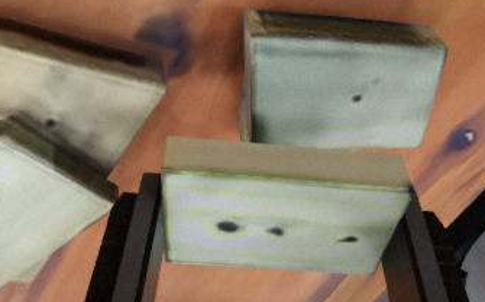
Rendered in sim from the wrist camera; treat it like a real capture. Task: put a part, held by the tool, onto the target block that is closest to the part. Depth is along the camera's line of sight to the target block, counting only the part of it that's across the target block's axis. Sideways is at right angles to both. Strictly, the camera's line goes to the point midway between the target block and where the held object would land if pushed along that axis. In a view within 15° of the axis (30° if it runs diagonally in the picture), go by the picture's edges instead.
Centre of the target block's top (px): (346, 98)
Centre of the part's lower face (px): (275, 194)
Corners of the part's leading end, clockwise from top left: (163, 134), (406, 152), (366, 242), (168, 229)
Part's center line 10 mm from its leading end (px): (276, 226)
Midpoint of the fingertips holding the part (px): (276, 200)
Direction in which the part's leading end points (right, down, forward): [0.03, -0.61, 0.80]
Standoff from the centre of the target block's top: 23.2 mm
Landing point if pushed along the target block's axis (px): (258, 139)
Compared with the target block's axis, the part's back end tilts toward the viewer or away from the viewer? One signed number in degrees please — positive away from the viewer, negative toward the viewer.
0.8
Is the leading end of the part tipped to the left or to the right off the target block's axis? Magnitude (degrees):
Right, 14.7°
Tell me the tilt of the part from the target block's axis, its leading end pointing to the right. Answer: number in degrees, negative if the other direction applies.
14.7
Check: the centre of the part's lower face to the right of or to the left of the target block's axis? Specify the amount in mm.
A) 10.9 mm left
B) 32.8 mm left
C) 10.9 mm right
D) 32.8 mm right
B
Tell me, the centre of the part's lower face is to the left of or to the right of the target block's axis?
Left
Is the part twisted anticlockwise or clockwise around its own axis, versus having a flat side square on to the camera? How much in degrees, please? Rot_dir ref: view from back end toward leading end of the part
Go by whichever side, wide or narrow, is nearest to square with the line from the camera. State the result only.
Clockwise, 6.8°
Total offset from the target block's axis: 32.8 mm
